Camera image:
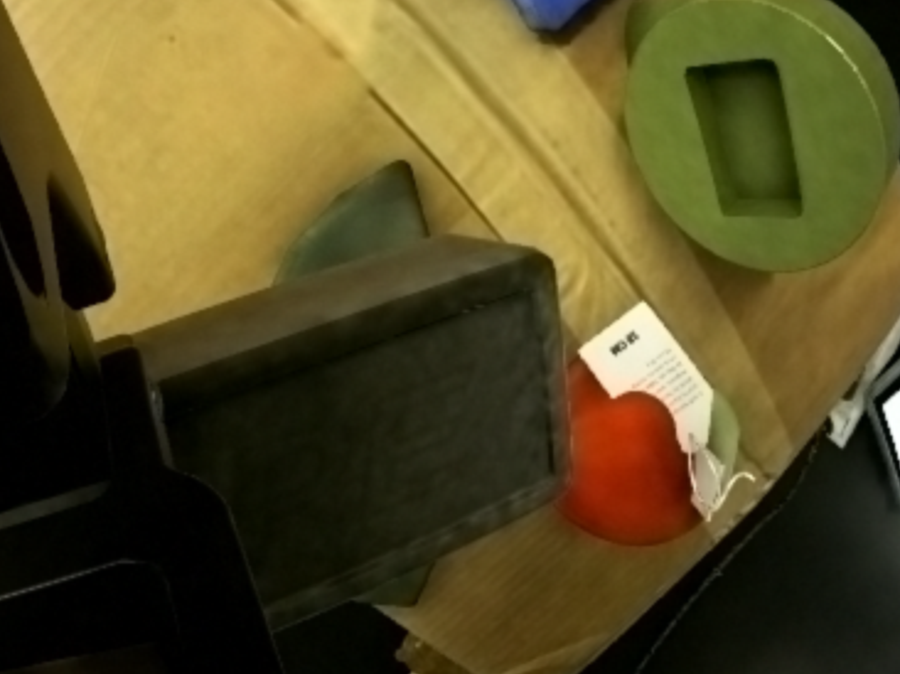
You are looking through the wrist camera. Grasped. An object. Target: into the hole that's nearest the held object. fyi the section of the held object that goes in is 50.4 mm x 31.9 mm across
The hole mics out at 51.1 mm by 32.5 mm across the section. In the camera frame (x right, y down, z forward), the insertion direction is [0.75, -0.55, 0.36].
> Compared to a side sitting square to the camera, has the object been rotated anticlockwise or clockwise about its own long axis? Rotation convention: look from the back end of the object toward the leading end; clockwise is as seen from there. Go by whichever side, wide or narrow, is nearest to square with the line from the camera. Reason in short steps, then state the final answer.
Across its leading end, its midline runs from [504, 241] to [535, 462]
Square to the camera, that would run from [475, 248] to [566, 469]
So it's rolled about 27° clockwise
So: Clockwise

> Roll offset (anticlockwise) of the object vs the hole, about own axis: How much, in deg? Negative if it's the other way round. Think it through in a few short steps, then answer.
Across its leading end, its midline runs from [504, 241] to [535, 462]
Matched to the hole, that would run from [503, 241] to [536, 462]
So it's rolled about 1° clockwise
So: -1

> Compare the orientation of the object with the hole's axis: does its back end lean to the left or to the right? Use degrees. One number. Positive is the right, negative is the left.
-16

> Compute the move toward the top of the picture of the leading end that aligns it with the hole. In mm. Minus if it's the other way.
-2.2

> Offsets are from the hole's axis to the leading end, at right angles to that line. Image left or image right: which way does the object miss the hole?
Image right

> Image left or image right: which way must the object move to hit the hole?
Image left

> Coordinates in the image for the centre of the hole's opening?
[747, 141]

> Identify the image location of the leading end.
[522, 358]

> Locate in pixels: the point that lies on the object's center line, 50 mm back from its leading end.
[289, 454]

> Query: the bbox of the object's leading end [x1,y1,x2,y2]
[460, 234, 582, 489]

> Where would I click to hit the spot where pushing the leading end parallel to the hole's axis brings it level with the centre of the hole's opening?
[753, 138]
